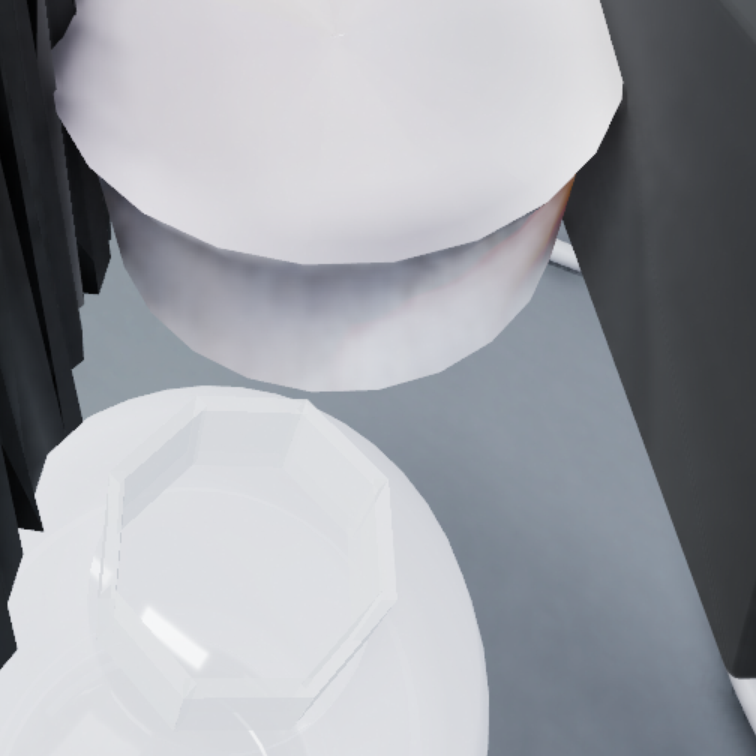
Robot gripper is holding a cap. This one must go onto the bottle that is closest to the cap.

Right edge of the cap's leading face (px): [555, 236]
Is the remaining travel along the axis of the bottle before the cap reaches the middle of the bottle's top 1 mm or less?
No
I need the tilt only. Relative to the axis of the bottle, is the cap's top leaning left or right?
Left
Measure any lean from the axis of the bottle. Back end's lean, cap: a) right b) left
b
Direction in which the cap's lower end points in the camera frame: [0.00, 0.67, 0.74]
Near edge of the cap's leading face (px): [272, 385]
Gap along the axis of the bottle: 0.031 m
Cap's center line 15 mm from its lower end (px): [336, 42]
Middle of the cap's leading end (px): [335, 190]
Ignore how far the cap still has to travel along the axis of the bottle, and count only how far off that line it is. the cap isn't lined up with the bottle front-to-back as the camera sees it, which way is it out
back, away from the camera
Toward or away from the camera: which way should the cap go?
Toward the camera
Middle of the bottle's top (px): [251, 534]
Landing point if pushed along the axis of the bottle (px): [279, 378]
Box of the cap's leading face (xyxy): [114, 36, 557, 392]
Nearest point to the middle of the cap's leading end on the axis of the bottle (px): [305, 373]
